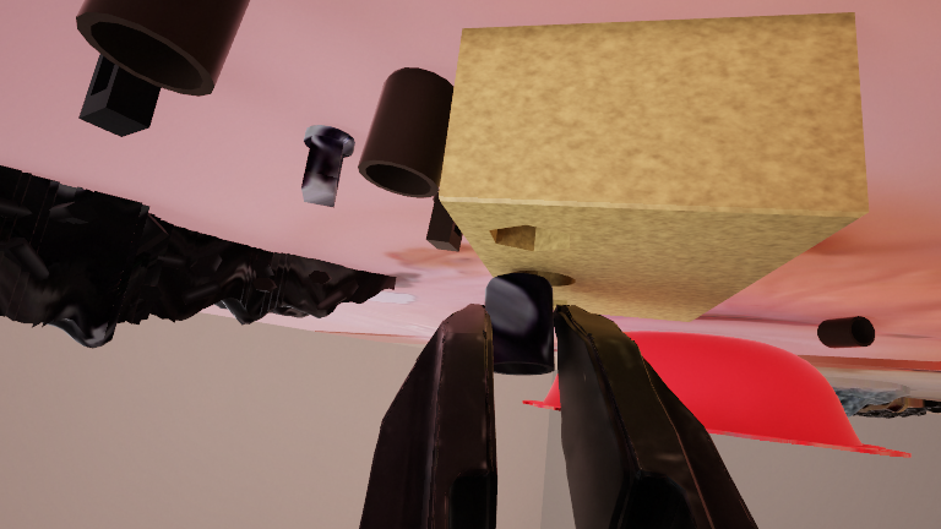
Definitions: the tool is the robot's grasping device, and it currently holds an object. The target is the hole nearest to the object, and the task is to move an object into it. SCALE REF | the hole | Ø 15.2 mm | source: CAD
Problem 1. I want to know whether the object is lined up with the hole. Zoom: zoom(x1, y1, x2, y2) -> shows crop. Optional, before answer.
zoom(400, 180, 630, 410)
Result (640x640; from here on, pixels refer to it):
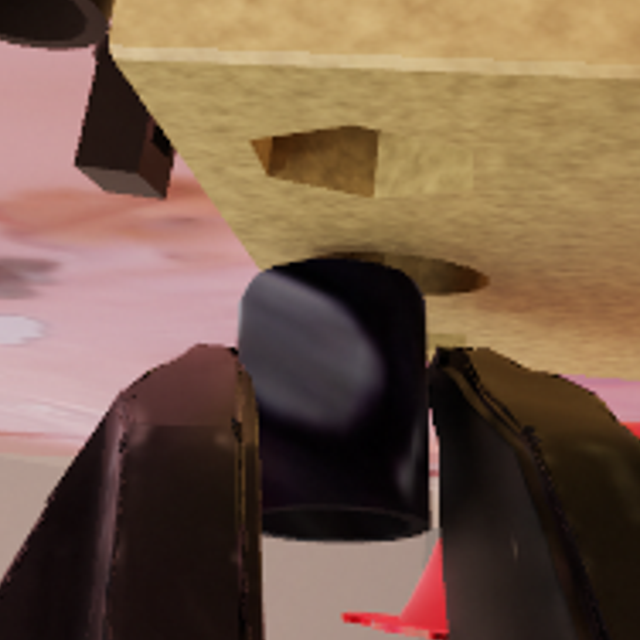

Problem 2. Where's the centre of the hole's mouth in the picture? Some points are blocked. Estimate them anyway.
(394, 274)

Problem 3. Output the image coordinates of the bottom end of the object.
(332, 271)

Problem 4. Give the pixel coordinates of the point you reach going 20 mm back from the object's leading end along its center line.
(330, 525)

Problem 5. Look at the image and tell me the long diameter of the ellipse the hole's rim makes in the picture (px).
189 px

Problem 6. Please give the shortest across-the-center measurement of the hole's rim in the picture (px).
40 px

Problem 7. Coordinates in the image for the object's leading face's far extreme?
(332, 300)

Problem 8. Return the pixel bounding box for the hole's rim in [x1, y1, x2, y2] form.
[301, 252, 488, 295]

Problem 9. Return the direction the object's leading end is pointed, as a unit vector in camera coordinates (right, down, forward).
[0.04, -0.92, 0.38]

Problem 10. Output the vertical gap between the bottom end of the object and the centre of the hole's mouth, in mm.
1.3 mm

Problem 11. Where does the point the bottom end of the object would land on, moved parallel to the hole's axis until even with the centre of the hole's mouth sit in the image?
(333, 255)

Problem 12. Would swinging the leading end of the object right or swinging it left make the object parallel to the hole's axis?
Right

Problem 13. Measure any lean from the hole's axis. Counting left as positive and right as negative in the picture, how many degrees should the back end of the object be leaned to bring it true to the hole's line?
5°

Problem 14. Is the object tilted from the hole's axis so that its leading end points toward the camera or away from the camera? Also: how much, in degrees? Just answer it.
Away, 9°

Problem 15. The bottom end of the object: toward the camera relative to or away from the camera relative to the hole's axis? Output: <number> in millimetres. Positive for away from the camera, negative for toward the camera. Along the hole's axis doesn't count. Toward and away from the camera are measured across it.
-4.9

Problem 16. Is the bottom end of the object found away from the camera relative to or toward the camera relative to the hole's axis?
Toward
